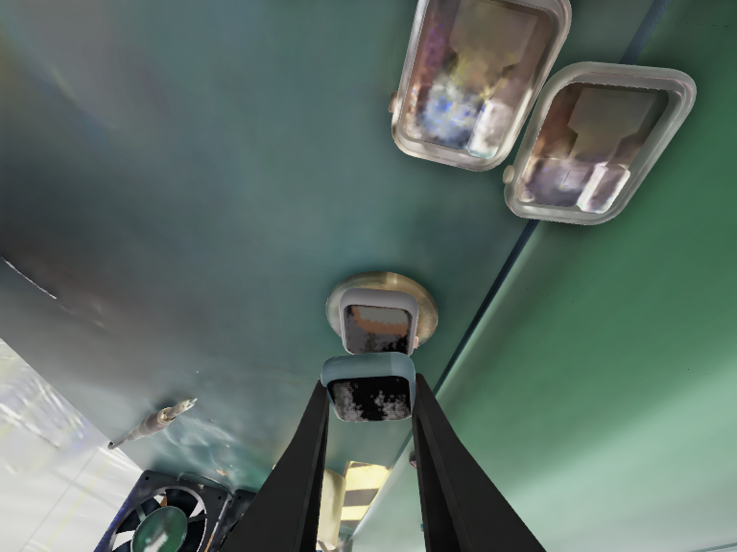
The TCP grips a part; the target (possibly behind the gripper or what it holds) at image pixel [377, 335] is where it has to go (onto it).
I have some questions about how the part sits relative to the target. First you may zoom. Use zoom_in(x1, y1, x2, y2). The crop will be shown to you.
zoom_in(300, 250, 470, 420)
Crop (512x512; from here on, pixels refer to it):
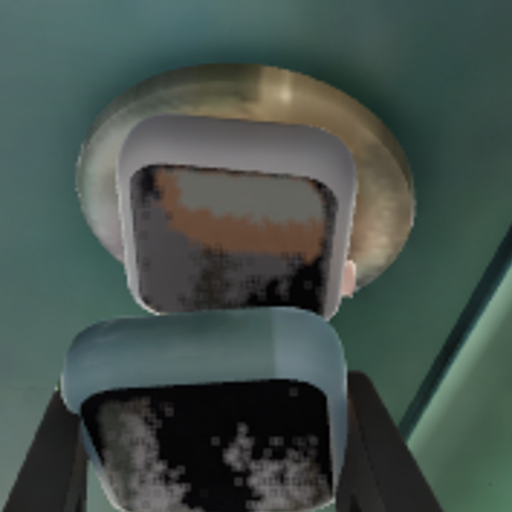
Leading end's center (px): (214, 395)
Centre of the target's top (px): (231, 256)
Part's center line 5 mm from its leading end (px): (214, 428)
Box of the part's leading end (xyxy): [54, 299, 345, 471]
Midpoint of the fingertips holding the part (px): (213, 391)
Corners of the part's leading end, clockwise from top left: (54, 318), (338, 299), (345, 458), (117, 471)
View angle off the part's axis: 61°
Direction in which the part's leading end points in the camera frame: [0.00, -0.66, 0.75]
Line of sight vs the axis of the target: 52°
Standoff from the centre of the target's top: 22.2 mm
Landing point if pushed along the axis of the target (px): (231, 271)
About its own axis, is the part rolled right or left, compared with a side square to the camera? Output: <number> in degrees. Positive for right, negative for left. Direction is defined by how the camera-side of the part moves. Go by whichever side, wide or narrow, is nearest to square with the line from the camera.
-7
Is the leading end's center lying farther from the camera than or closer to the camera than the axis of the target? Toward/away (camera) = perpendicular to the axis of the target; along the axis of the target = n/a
Farther
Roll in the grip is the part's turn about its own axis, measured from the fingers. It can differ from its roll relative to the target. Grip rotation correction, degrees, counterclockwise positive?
-10°
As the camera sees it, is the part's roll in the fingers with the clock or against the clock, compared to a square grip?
against the clock
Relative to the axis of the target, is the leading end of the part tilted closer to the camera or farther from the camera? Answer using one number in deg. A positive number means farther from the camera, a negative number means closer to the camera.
-1
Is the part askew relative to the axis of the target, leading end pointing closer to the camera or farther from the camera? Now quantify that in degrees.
Closer, 1°
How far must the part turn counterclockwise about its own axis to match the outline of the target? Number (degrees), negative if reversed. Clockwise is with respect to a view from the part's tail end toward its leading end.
-6
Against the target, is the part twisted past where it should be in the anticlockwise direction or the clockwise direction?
anticlockwise
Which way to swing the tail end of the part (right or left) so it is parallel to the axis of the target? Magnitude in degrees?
Left, 8°
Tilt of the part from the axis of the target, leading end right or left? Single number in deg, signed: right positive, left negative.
-8
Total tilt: 8°
